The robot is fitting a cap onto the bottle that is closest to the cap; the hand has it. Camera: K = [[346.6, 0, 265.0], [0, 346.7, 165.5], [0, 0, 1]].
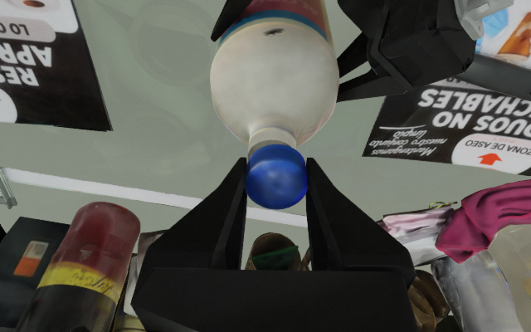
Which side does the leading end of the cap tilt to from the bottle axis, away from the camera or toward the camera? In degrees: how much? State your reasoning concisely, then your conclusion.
If it were straight, the cap would be seen about 47° from end-on
It's seen about 39° from end-on
Its rear end leans 47 - 39 = 8° toward the camera, so its leading end points away from the camera
Answer: 8 degrees away
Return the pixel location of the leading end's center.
[276, 168]
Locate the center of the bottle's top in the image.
[272, 158]
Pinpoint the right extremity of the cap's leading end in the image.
[306, 169]
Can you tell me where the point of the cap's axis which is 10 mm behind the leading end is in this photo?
[276, 182]
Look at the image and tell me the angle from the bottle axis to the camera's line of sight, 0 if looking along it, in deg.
45
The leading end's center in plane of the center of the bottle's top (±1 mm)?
No
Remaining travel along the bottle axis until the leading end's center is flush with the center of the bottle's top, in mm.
7.1 mm
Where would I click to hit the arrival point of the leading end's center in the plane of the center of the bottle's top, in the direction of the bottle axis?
[276, 157]
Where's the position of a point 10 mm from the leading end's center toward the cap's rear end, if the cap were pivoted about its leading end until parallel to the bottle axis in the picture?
[276, 184]
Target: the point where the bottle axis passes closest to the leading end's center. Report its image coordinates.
[271, 168]
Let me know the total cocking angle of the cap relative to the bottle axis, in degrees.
8
